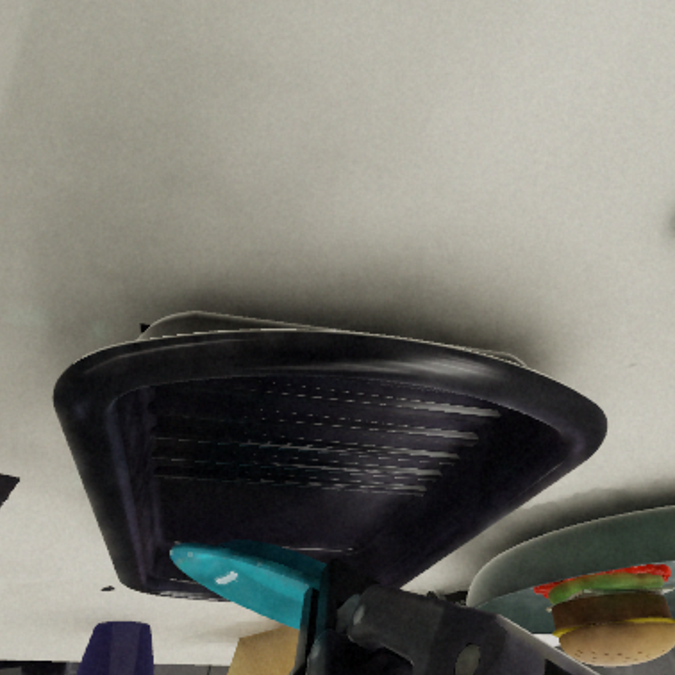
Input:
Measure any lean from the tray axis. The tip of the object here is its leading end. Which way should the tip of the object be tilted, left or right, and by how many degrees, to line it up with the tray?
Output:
Left, 21.3 degrees
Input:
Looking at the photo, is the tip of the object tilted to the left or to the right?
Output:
To the right.
